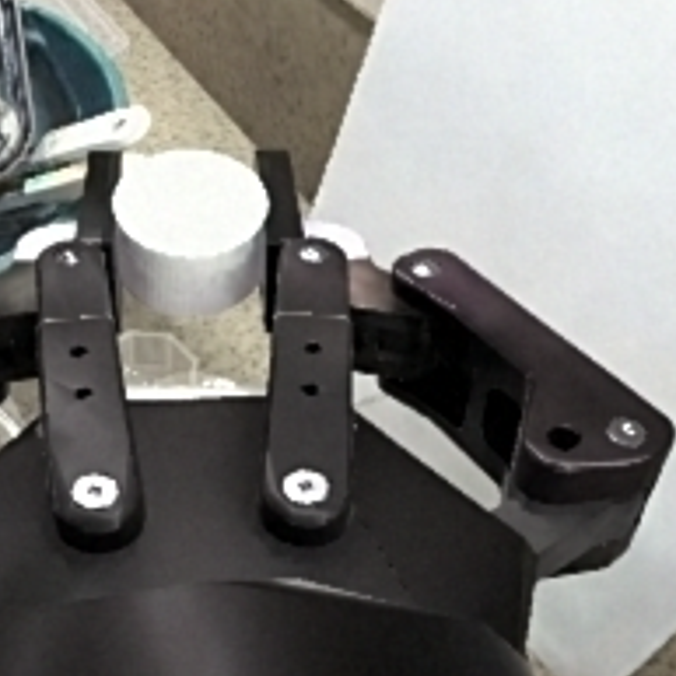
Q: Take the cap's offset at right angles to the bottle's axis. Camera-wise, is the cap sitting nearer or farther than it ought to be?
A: farther
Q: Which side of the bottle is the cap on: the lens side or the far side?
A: the far side
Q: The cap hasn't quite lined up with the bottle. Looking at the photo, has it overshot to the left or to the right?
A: It has overshot to the right.
